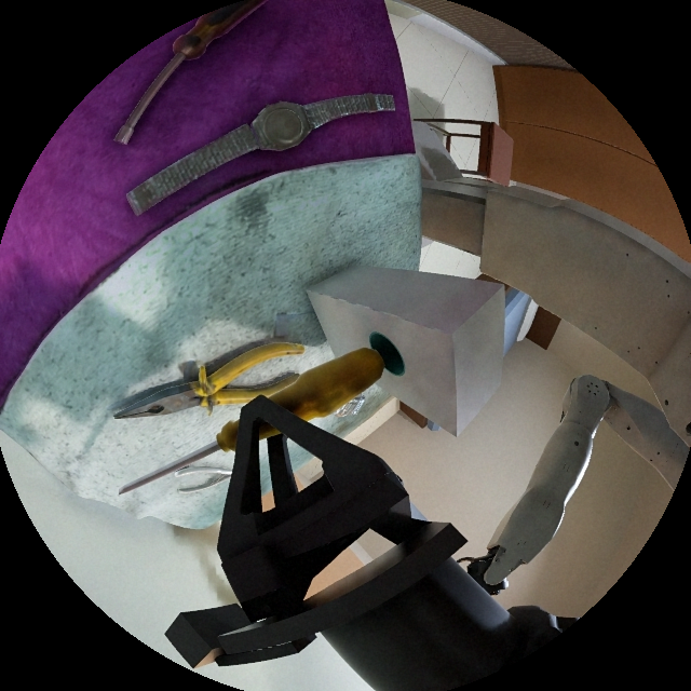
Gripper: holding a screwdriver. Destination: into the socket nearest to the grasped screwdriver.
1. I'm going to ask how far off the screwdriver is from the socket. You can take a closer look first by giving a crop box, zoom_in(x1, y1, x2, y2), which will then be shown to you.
zoom_in(240, 310, 420, 490)
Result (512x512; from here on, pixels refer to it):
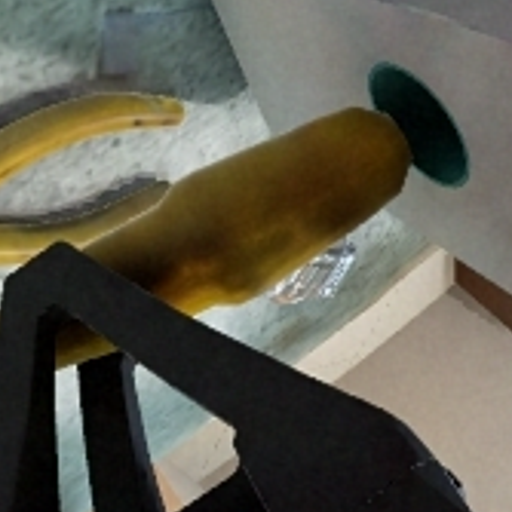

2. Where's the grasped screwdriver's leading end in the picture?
(398, 136)

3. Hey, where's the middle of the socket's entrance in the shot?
(416, 127)

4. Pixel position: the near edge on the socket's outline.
(442, 107)

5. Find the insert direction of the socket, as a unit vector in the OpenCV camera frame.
[0.79, -0.52, 0.32]

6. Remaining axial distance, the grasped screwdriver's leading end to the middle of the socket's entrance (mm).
4.3 mm

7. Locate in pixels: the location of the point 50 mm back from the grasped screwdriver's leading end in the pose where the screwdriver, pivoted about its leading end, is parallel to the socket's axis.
(179, 293)

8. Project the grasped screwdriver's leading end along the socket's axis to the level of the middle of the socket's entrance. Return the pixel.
(414, 124)

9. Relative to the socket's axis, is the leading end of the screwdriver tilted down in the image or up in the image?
Down

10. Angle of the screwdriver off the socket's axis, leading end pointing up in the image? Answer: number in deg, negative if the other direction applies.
-6

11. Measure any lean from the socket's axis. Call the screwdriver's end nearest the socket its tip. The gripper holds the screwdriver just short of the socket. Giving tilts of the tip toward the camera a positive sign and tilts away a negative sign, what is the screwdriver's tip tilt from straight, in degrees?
+11°

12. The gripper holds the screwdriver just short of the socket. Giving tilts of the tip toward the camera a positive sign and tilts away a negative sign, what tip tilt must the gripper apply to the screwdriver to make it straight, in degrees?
-11°
